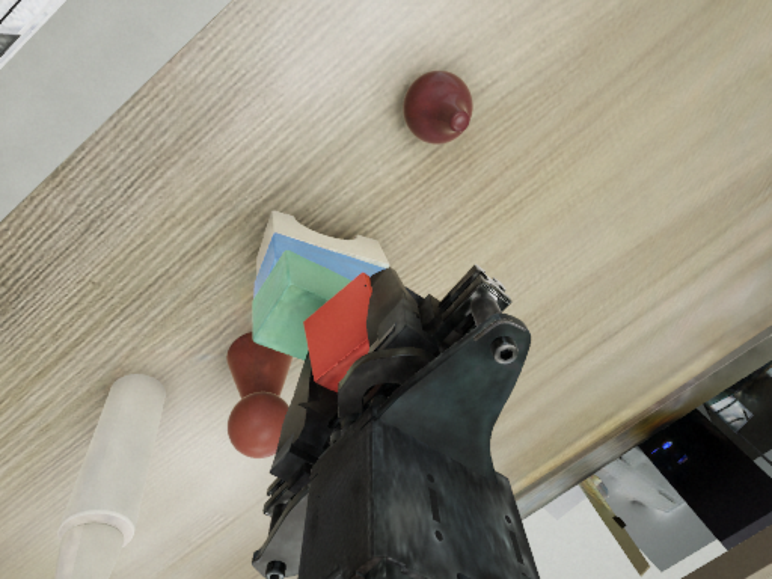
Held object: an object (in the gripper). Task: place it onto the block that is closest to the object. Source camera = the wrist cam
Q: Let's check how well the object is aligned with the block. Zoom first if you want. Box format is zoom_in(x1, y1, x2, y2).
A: zoom_in(160, 140, 550, 530)
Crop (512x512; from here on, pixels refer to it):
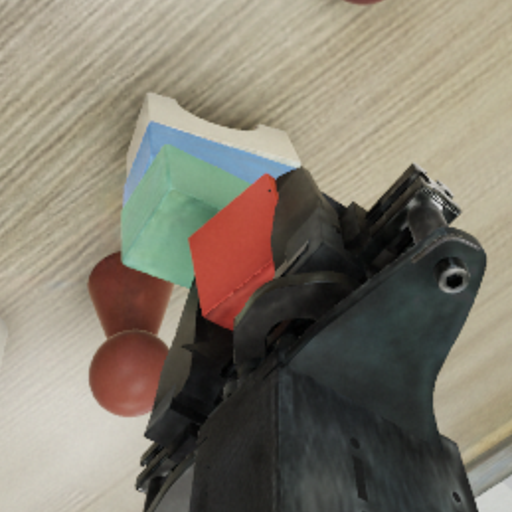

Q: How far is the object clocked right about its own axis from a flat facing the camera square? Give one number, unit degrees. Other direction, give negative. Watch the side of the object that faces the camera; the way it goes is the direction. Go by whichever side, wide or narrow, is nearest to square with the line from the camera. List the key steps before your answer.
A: Across its leading end, its midline runs from [225, 261] to [298, 195]
Square to the camera, that would run from [211, 245] to [310, 212]
So it's rolled about 30° left
Answer: -30

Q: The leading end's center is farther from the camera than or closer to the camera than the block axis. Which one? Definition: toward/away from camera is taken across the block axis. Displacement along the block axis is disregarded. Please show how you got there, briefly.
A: Leading end at [261, 229], block at [231, 262]
Gap along the axis ≈ 5.2 mm
Pushed straight on, it lands at [258, 219]
Its miss has a component of 34.6 px closer to the camera
Scale that way ≈ 2.77 px/mm
Offset = 34.6 / 2.77 = 12.5 mm
Answer: Closer

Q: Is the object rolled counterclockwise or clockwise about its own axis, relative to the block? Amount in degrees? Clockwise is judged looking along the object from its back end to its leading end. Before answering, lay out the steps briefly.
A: Across its leading end, its midline runs from [225, 261] to [298, 195]
Matched to the block, that would run from [233, 264] to [291, 191]
So it's rolled about 11° clockwise
Answer: 11° clockwise

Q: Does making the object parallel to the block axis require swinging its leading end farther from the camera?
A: Yes

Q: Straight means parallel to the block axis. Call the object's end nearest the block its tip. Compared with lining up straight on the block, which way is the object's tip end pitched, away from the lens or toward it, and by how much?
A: Toward the lens, 7°

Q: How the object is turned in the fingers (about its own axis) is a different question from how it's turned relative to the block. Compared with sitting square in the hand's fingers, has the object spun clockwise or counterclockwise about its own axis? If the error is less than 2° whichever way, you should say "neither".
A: Clockwise
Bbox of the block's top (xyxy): [119, 186, 333, 326]
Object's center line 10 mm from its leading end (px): [269, 252]
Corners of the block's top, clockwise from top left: [170, 186], [333, 260], [281, 326], [119, 265]
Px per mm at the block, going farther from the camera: 2.7
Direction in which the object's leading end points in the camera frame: [-0.25, -0.59, 0.76]
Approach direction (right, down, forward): [-0.22, -0.50, 0.84]
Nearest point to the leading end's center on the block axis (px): [233, 273]
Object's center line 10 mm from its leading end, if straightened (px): [268, 249]
